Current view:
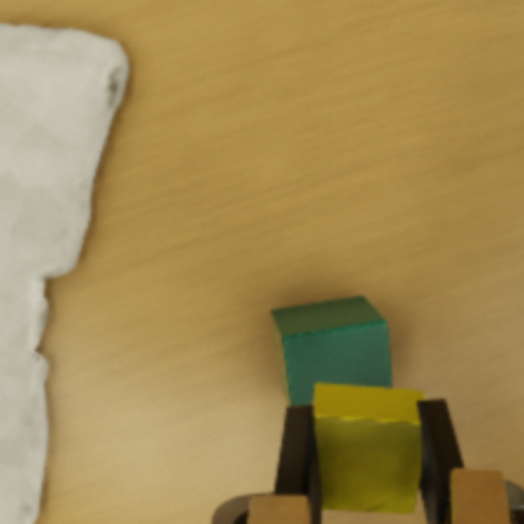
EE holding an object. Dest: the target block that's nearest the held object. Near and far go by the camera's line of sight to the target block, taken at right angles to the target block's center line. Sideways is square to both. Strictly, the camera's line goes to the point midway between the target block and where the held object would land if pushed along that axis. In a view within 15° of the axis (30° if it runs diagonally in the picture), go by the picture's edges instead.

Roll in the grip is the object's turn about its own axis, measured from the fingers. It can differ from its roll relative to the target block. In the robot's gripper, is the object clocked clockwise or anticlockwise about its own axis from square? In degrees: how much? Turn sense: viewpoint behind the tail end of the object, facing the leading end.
clockwise, 10°

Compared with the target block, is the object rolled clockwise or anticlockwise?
clockwise

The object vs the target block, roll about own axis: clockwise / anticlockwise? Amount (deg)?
clockwise, 10°

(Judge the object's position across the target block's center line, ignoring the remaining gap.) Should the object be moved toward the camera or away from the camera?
toward the camera

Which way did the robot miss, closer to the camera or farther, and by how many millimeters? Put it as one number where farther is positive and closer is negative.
+4 mm

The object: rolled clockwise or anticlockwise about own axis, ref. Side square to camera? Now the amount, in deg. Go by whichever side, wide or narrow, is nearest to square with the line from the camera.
clockwise, 11°

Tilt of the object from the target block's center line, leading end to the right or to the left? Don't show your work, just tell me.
right

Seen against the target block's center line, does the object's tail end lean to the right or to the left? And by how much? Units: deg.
left, 13°
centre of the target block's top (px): [340, 375]
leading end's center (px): [363, 432]
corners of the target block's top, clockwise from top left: [281, 336], [388, 319], [395, 411], [294, 429]
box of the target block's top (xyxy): [281, 319, 395, 429]
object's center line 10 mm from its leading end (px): [365, 455]
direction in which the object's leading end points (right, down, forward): [-0.03, -0.47, 0.88]
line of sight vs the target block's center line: 24°
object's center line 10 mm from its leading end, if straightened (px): [373, 450]
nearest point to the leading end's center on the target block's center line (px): [363, 415]
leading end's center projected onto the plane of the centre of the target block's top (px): [340, 390]
